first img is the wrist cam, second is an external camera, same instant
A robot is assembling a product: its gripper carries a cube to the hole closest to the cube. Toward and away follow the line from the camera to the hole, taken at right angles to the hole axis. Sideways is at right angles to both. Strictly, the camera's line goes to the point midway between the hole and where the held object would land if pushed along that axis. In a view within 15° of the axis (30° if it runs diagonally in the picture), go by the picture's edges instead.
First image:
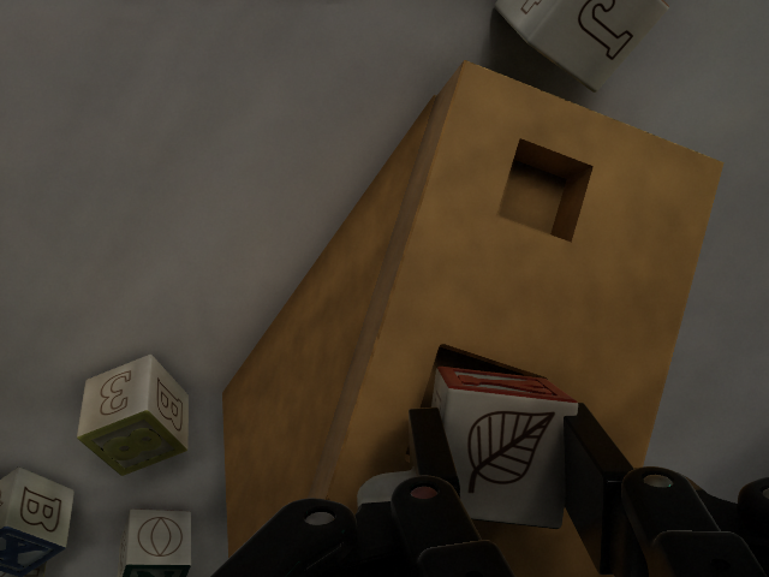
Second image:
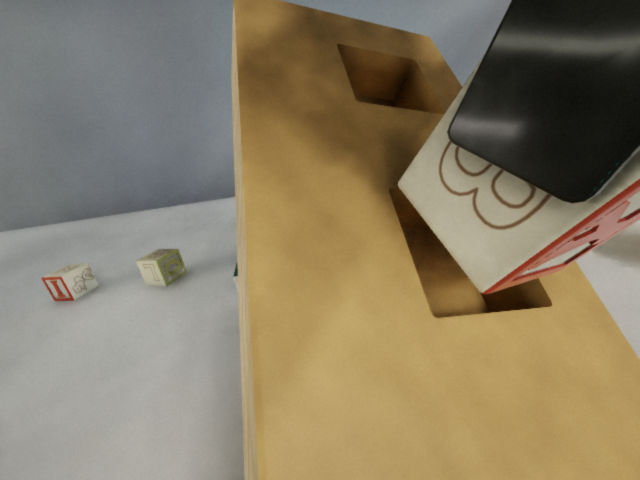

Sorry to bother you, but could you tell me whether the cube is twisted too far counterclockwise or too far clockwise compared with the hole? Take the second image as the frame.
Counterclockwise

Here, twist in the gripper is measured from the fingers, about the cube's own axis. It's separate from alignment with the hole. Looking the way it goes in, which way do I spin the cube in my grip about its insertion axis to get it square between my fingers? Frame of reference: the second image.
Counterclockwise

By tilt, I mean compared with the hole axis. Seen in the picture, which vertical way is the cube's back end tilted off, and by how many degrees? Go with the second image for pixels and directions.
Up, 4.5°

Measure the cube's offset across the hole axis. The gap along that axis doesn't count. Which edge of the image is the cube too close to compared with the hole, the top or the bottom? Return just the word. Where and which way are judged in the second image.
top

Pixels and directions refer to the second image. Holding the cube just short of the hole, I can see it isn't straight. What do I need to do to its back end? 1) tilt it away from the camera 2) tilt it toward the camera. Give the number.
2

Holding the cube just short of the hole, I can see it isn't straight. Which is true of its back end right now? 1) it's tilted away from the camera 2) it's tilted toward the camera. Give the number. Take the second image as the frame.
1
